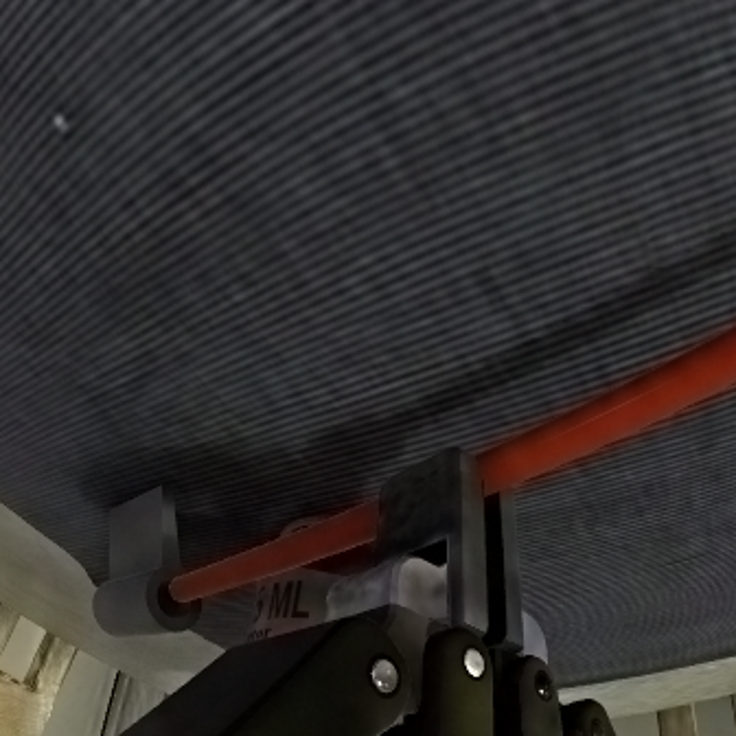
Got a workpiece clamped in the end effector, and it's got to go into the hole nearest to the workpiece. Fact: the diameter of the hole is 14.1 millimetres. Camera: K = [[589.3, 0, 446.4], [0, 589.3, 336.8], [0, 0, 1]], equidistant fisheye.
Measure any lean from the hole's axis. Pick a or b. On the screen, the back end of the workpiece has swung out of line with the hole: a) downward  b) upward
b
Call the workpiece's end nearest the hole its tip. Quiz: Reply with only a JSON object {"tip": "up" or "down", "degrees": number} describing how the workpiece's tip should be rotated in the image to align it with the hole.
{"tip": "up", "degrees": 3}
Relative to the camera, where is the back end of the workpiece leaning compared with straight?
Toward the camera
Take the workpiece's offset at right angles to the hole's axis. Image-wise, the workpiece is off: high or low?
High
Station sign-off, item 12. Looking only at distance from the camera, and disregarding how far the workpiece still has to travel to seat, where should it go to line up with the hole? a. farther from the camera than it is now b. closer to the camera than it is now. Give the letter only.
a
